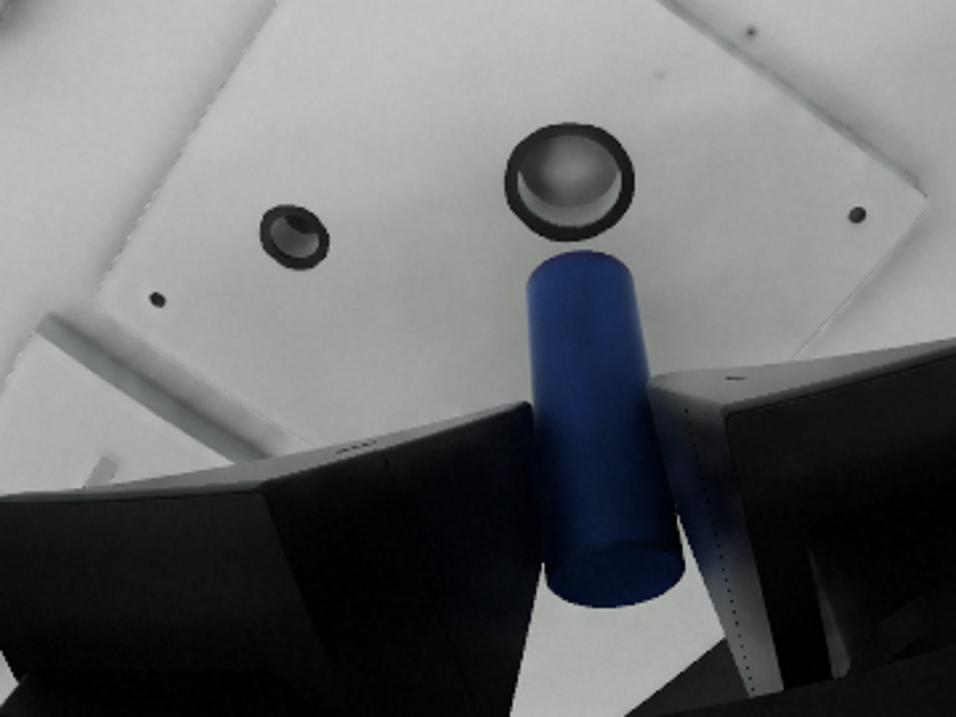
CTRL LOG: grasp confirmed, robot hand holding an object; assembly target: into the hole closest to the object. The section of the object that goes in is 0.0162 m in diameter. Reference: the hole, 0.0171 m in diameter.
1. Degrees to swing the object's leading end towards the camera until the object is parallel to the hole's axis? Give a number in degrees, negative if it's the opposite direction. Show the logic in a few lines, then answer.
Leading end at (579, 287)
30 mm back along its center line: (600, 448)
If it were straight, that would be at (584, 410)
The difference has a component of 43.6 px farther from the camera
At about 6.07 px/mm, that's 43.6 / 6.07 = 7.2 mm
Its back end leans asin(7.2 / 30) = 14° that way, so its leading end points closer to the camera
=> -14
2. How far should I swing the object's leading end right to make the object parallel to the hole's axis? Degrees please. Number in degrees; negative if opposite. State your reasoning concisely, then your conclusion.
Leading end at (579, 287)
30 mm back along its center line: (600, 448)
If it were straight, that would be at (584, 410)
The difference has a component of 14.6 px right
At about 8.04 px/mm, that's 14.6 / 8.04 = 1.8 mm
Its back end leans asin(1.8 / 30) = 3° that way, so its leading end points left
=> +3
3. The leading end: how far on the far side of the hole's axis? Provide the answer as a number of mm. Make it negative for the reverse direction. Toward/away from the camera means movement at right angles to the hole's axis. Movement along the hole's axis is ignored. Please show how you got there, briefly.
Leading end at (579, 287), hole at (569, 182)
Gap along the axis ≈ 24.1 mm
Pushed straight in, it lands at (577, 214)
Its miss has a component of 32.2 px farther from the camera
Scale that way ≈ 5.33 px/mm
Offset = 32.2 / 5.33 = 6.0 mm
=> +6.0
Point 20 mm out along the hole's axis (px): (570, 239)
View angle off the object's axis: 45°
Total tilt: 14°
